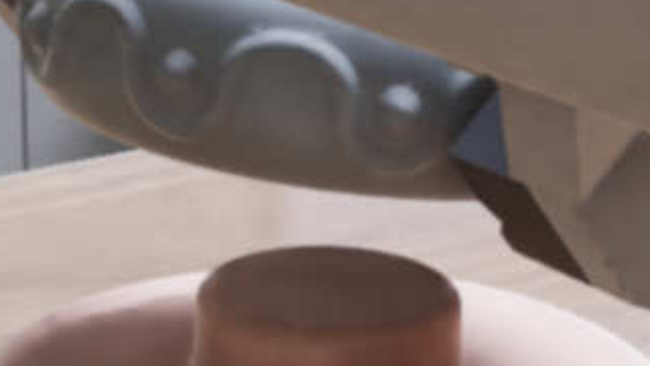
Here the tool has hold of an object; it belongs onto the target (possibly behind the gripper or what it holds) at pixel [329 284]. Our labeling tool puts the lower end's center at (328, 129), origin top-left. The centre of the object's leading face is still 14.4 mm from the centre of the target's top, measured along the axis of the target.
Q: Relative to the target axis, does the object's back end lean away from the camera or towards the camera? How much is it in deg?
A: 4 degrees away
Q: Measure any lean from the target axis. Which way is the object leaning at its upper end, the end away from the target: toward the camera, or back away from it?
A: Back away from it
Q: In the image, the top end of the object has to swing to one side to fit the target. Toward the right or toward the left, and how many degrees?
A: Toward the left, 6°
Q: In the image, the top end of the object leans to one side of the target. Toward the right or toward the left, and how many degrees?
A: Toward the right, 6°
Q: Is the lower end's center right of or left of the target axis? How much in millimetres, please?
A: 0.5 mm left
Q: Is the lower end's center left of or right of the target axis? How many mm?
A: 0.5 mm left
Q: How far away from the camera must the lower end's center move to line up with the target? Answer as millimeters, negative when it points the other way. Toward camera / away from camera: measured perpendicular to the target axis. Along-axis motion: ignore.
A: -3.7
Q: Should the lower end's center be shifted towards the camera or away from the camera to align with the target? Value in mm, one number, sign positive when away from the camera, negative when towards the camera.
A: -3.7
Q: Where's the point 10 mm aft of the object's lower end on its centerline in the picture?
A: (342, 26)
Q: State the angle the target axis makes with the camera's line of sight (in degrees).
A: 70
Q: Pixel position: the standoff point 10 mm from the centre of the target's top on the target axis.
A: (332, 185)
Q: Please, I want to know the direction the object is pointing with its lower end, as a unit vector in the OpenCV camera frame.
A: [-0.14, 0.93, 0.34]
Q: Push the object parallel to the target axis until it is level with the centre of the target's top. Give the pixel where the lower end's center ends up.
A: (324, 271)
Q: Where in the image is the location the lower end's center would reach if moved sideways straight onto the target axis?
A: (334, 140)
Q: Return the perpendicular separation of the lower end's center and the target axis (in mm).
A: 3.7
